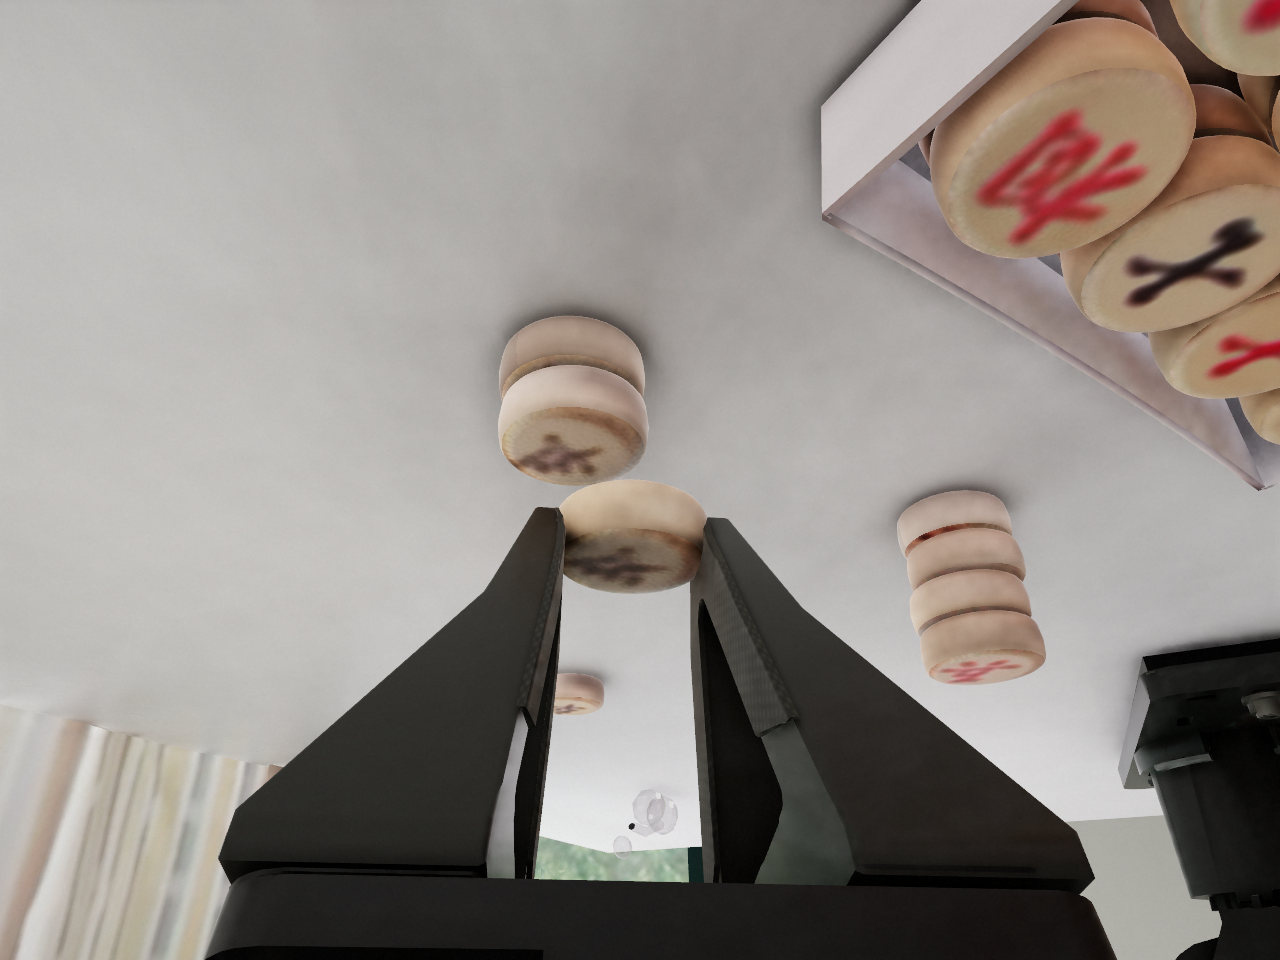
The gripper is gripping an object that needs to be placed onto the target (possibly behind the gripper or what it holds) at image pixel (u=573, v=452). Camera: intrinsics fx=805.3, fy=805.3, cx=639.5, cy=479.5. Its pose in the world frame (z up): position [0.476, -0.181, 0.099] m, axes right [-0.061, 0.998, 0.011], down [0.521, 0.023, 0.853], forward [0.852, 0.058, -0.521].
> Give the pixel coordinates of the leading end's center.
(631, 514)

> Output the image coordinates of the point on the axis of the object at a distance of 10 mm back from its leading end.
(630, 566)

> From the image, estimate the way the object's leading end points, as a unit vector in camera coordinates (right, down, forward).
[0.01, -0.85, 0.52]

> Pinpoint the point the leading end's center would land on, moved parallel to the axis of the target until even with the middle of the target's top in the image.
(631, 463)

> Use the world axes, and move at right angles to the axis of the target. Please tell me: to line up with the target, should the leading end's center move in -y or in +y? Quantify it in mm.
-y, 10.5 mm

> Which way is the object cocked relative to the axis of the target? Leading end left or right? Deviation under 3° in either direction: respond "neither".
neither

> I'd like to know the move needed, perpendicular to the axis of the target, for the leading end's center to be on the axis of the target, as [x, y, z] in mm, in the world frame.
[-3.3, -10.5, 0.0]

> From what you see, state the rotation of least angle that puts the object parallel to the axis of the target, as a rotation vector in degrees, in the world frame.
[-1, 0, 0]

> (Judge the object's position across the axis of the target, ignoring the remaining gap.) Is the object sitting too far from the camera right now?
Yes

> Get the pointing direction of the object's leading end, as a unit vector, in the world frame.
[0.00, 0.02, -1.00]
